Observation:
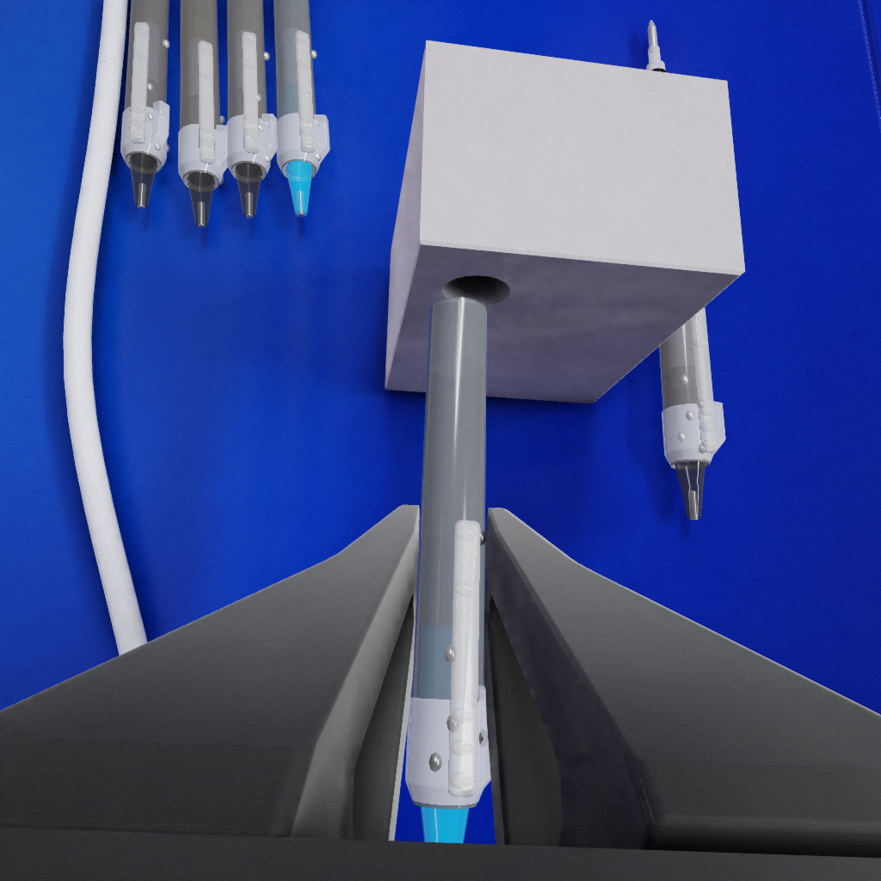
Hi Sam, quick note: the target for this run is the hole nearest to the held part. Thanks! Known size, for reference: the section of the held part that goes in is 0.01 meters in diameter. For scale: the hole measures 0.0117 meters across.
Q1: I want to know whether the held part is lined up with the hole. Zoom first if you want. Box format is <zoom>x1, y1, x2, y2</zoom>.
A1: <zoom>330, 180, 640, 490</zoom>
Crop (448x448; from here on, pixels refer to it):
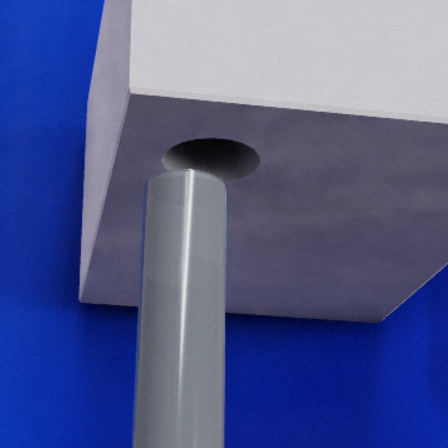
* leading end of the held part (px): [185, 189]

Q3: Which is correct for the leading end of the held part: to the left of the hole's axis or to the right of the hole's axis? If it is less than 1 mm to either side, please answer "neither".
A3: left

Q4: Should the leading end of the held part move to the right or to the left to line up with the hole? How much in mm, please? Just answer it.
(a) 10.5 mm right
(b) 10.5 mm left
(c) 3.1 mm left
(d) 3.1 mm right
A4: d
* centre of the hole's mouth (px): [210, 161]

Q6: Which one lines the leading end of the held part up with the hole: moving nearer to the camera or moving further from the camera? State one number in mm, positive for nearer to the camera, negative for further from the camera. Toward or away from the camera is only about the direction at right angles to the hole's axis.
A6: 0.5

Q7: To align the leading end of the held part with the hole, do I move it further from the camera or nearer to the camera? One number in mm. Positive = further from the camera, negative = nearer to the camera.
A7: -0.5
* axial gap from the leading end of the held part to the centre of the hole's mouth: 3.4 mm
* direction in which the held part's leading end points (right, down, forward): [0.03, -0.95, 0.31]

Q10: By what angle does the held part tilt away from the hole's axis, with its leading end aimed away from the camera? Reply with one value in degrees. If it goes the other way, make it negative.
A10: 3

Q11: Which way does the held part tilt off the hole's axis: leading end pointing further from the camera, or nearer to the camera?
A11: further

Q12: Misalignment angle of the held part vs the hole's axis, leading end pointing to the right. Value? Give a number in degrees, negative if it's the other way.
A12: 0
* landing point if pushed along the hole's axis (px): [185, 163]
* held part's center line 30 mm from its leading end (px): [178, 430]
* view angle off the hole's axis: 64 degrees
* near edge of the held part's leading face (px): [184, 168]
